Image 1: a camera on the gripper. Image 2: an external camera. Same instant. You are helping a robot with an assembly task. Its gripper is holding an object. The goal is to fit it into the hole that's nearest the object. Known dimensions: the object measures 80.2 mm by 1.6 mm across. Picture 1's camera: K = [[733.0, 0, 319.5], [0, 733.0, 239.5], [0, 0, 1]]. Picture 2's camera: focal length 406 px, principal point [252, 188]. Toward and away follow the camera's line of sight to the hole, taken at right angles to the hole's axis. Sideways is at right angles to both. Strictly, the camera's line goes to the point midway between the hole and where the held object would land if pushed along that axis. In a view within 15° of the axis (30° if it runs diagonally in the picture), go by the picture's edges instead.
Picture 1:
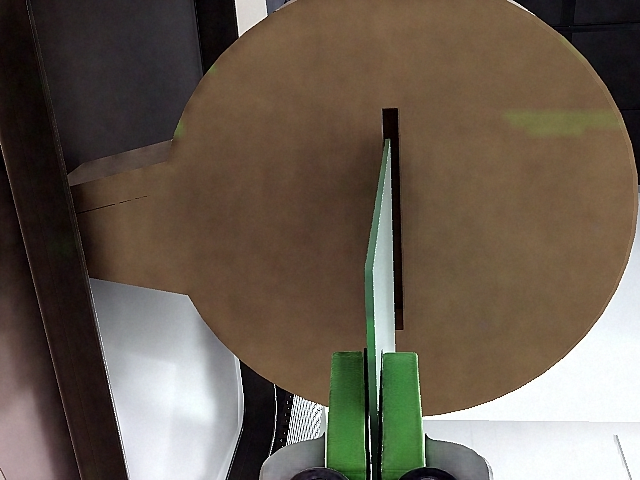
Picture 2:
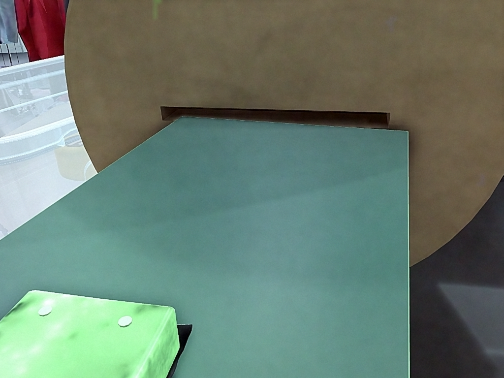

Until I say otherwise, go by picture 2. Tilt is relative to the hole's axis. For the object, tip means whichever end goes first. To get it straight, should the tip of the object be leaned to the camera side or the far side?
Lean it 3° to the far side.
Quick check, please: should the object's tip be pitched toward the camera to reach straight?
No
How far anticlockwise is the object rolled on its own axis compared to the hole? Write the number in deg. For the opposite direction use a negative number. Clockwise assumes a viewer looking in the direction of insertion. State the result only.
0
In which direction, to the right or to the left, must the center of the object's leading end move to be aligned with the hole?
left
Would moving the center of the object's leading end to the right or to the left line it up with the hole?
left
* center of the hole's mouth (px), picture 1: [392, 226]
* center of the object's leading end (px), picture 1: [390, 252]
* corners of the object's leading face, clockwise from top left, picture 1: [385, 139], [390, 138], [395, 354], [391, 354]
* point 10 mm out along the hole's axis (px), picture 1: [392, 237]
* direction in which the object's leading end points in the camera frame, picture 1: [0.12, -0.33, 0.94]
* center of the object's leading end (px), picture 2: [285, 125]
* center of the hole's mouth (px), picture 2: [267, 116]
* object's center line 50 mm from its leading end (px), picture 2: [234, 192]
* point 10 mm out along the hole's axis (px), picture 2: [261, 125]
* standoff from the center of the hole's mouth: 5.6 mm
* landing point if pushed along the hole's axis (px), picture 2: [288, 120]
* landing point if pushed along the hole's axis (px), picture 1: [390, 245]
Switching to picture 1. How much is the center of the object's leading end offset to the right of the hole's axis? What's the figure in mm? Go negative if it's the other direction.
-0.5
